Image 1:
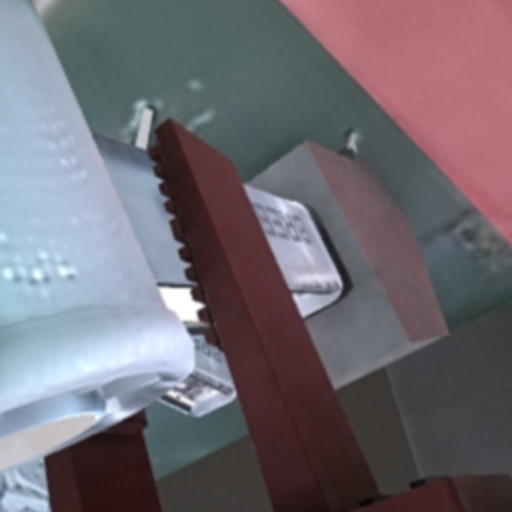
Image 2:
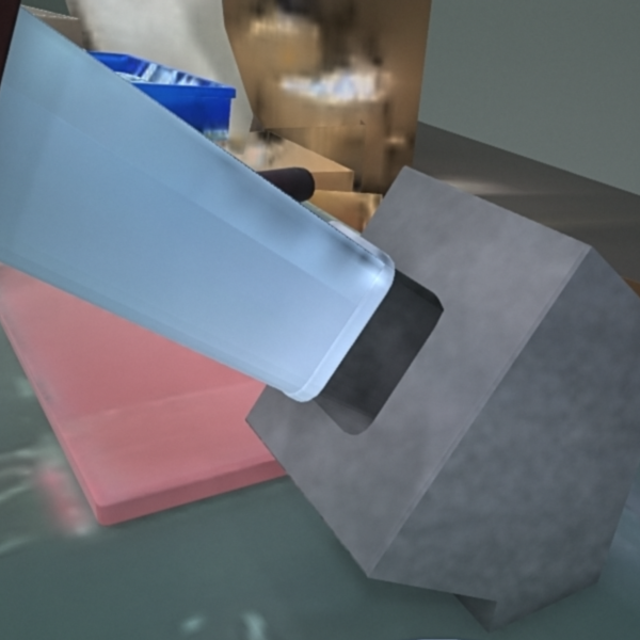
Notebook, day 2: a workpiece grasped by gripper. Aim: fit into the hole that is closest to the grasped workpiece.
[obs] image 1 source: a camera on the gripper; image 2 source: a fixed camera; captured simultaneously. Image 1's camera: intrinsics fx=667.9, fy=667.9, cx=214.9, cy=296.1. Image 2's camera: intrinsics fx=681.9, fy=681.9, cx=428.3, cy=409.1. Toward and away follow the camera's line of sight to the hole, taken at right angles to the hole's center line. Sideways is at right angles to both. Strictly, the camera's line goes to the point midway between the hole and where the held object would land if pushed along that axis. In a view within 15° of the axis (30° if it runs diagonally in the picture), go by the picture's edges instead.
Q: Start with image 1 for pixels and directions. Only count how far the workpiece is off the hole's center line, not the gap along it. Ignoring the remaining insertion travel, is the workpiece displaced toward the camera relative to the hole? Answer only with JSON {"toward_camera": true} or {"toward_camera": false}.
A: {"toward_camera": true}
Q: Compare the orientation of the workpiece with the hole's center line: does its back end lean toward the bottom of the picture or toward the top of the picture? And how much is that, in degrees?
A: 1.7 deg up
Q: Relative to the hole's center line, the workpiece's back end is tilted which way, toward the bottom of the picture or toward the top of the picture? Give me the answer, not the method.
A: up
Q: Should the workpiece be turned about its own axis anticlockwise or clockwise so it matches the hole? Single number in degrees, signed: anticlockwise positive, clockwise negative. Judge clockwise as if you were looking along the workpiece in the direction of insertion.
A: +1.2
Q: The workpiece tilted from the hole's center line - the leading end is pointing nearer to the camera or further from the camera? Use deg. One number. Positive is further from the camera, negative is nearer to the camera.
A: +3.9
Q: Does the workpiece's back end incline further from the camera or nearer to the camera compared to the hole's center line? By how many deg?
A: 3.9 deg nearer
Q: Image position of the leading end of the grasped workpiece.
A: (281, 268)
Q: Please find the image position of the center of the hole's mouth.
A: (292, 267)
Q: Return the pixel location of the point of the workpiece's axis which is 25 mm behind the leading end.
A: (244, 263)
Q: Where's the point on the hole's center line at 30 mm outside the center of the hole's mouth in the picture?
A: (243, 265)
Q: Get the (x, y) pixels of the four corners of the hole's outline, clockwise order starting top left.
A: (233, 246), (308, 195), (357, 290), (276, 336)
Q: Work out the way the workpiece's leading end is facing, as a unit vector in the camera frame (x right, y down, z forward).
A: [0.48, 0.01, 0.88]
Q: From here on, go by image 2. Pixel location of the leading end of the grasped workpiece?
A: (324, 312)
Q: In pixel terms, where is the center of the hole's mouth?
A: (364, 343)
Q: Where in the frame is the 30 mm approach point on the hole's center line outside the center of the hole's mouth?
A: (248, 280)
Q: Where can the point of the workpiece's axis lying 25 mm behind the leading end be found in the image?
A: (217, 249)
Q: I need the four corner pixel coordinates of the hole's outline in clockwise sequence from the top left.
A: (370, 252), (450, 303), (357, 445), (291, 376)
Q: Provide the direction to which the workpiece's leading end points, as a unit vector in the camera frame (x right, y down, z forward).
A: [0.65, 0.35, 0.67]
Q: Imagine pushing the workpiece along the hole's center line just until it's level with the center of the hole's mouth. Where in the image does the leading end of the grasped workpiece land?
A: (364, 334)
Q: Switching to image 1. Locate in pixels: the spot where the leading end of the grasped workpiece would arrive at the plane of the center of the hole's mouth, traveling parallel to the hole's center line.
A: (298, 269)
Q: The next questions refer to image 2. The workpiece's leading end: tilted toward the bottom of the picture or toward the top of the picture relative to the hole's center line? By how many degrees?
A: 1.1 deg down
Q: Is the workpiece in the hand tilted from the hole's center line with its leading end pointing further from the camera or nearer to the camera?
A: nearer
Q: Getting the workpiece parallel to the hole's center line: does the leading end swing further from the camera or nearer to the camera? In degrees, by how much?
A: 4.1 deg further
